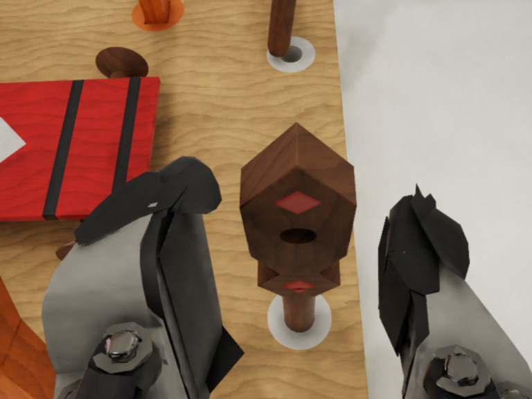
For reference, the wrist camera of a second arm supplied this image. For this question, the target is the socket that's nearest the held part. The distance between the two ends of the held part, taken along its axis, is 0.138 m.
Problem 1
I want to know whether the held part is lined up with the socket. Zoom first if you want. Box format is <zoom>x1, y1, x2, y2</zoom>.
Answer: <zoom>230, 0, 330, 100</zoom>
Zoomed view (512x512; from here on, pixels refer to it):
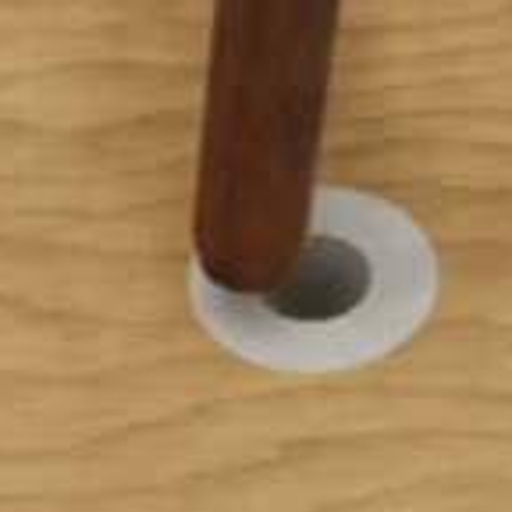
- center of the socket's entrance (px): (313, 277)
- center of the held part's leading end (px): (245, 265)
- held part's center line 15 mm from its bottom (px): (261, 131)
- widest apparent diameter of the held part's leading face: 100 px
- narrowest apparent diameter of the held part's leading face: 64 px
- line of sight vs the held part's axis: 52°
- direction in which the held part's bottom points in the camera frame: [-0.08, 0.58, 0.81]
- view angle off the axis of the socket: 44°
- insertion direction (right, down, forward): [0.06, 0.48, 0.88]
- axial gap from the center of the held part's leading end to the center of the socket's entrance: 3.5 mm
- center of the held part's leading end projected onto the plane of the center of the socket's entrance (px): (246, 292)

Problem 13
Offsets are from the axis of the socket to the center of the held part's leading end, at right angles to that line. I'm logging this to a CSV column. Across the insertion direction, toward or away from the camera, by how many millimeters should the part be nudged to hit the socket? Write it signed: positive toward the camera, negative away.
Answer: -1.5

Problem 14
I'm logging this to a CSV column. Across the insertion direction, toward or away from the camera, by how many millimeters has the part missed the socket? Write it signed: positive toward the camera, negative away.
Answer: 1.5

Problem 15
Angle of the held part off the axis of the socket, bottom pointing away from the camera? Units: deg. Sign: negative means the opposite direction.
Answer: -7

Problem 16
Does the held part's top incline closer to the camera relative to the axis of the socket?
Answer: no

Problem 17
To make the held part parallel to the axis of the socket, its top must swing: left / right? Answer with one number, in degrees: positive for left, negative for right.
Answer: 8
